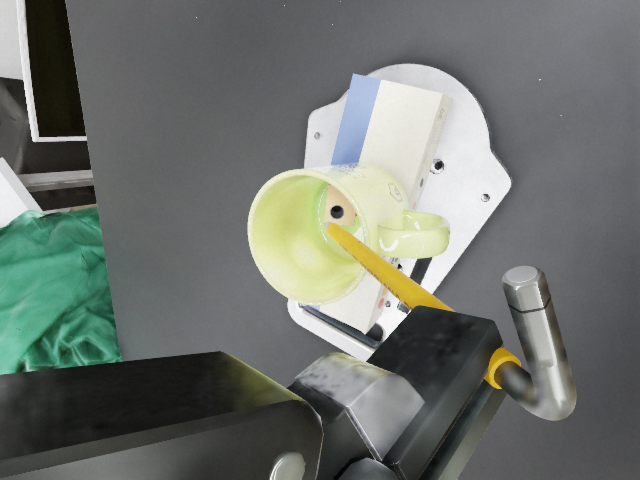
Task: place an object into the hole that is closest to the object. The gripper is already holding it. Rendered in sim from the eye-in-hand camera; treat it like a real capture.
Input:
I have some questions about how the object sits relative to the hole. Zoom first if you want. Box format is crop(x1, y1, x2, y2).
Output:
crop(270, 170, 370, 270)
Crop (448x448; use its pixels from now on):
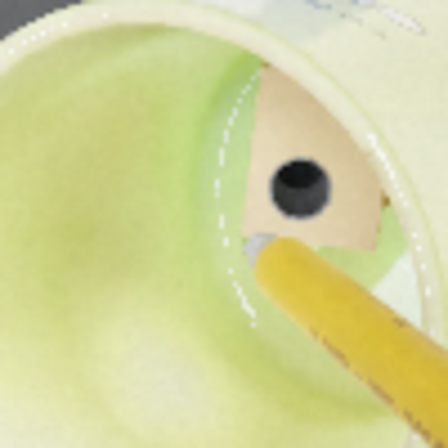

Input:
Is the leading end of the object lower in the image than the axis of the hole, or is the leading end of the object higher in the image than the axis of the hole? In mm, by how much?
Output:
0.6 mm higher

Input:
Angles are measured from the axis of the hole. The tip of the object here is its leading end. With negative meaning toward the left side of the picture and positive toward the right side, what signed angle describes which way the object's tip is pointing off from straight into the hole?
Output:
-15°

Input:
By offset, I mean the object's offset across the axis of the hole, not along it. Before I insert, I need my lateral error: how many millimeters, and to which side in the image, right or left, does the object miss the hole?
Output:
5.3 mm, left

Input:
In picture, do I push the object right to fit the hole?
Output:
Yes

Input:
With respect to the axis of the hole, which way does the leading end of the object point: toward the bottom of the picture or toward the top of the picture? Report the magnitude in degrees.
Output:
0°

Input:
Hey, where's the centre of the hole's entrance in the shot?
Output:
[300, 189]

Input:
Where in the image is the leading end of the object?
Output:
[260, 248]

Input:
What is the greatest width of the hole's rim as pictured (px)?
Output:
58

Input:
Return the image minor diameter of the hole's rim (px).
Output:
57

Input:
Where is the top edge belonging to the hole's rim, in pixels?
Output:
[300, 160]

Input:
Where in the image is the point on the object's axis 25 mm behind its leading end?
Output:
[318, 296]

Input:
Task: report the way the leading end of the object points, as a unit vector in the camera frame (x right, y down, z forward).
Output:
[-0.23, -0.24, 0.94]

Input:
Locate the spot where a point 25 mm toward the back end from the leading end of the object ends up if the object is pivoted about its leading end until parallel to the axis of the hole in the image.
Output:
[256, 297]

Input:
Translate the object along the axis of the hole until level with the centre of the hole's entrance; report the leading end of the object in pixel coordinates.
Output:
[264, 185]
